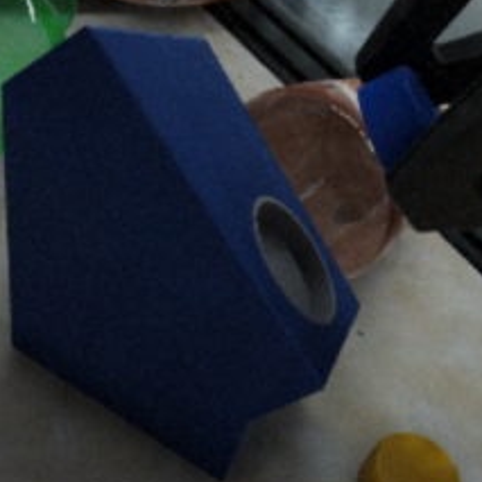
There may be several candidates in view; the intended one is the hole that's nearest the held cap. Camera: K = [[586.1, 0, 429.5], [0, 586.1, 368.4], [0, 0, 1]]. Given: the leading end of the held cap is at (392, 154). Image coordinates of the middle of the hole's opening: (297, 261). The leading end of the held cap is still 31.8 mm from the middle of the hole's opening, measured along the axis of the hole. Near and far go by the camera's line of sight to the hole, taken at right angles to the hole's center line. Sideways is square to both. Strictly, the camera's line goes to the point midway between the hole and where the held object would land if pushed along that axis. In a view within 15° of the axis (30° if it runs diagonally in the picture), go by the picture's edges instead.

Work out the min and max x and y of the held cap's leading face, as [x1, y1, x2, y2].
[357, 86, 423, 218]
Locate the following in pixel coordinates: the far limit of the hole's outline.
(315, 249)
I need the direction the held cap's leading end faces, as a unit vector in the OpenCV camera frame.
[-0.90, 0.35, 0.27]
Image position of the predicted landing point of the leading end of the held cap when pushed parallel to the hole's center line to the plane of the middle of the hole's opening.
(272, 218)
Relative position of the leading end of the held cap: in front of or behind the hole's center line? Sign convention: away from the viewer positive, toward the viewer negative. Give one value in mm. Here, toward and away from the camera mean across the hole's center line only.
-1.0
